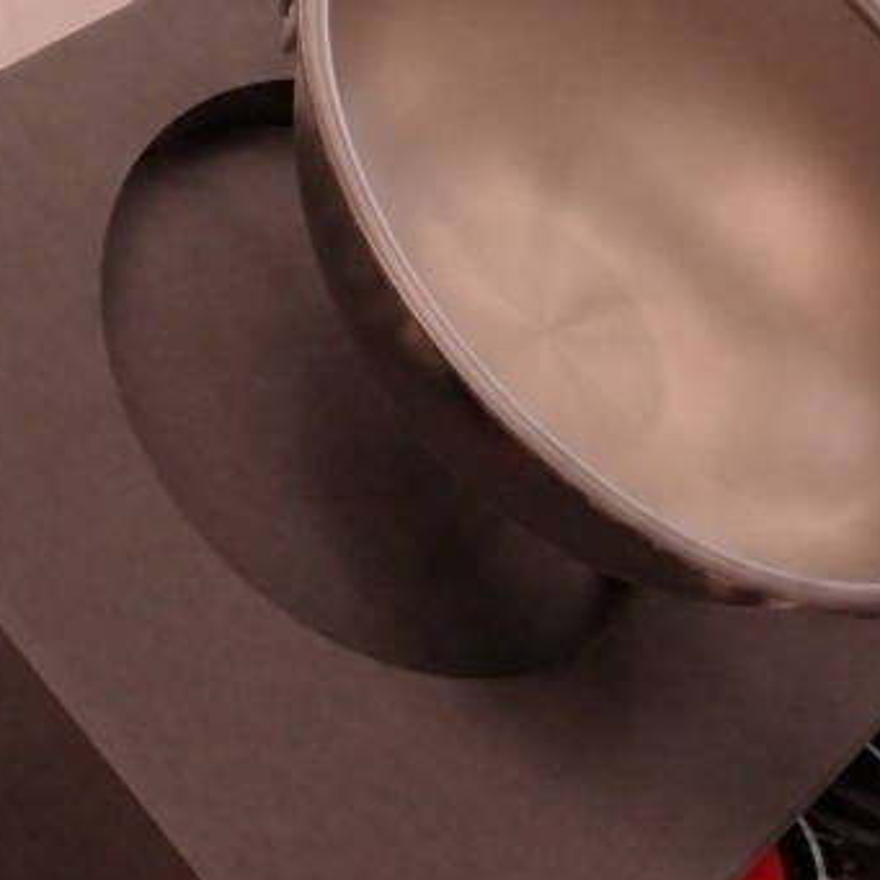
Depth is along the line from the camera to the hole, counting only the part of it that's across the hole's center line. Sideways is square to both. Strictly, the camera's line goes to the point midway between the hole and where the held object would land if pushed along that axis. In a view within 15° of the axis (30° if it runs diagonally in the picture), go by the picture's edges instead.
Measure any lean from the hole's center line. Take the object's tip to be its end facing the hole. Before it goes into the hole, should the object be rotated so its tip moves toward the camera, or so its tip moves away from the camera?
It should be rotated so its tip moves away from the camera.

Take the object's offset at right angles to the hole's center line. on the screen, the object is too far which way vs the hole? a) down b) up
a
